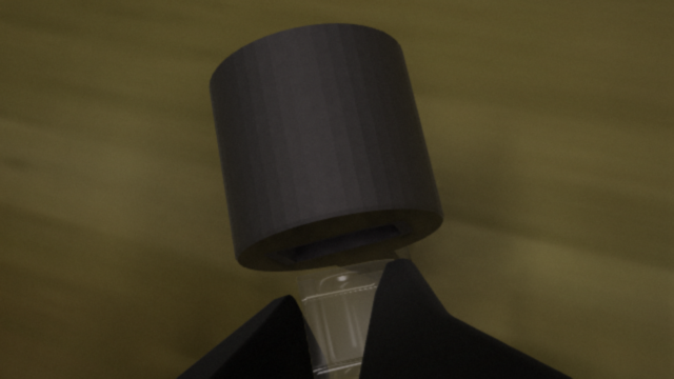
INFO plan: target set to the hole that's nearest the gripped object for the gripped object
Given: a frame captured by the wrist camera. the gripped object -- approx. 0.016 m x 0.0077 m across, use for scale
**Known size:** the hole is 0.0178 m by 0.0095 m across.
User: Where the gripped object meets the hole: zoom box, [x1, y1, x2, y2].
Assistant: [220, 179, 420, 379]
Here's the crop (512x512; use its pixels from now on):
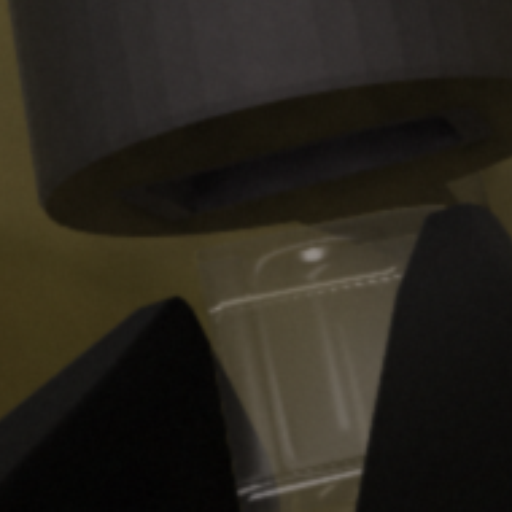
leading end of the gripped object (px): (325, 242)
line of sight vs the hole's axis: 77.0°
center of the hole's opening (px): (309, 165)
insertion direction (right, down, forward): [-0.19, -0.93, 0.30]
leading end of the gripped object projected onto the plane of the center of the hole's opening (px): (312, 178)
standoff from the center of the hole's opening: 4.0 mm
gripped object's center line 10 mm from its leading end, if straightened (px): (358, 407)
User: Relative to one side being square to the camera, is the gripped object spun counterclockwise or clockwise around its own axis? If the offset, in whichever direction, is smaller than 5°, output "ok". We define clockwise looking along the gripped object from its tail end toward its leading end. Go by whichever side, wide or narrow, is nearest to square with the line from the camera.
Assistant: ok
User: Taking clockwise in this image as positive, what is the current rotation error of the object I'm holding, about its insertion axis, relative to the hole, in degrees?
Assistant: +14.4°
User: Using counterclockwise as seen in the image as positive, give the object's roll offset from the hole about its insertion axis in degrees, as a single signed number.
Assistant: -14.4
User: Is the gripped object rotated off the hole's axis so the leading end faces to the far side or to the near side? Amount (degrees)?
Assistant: 16.0° to the far side
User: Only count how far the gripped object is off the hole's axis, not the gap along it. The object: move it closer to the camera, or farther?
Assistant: Closer
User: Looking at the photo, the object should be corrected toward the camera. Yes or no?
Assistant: Yes
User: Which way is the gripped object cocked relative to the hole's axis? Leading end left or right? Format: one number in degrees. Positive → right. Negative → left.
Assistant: -1.4
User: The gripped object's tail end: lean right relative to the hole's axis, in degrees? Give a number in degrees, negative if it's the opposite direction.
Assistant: 1.4
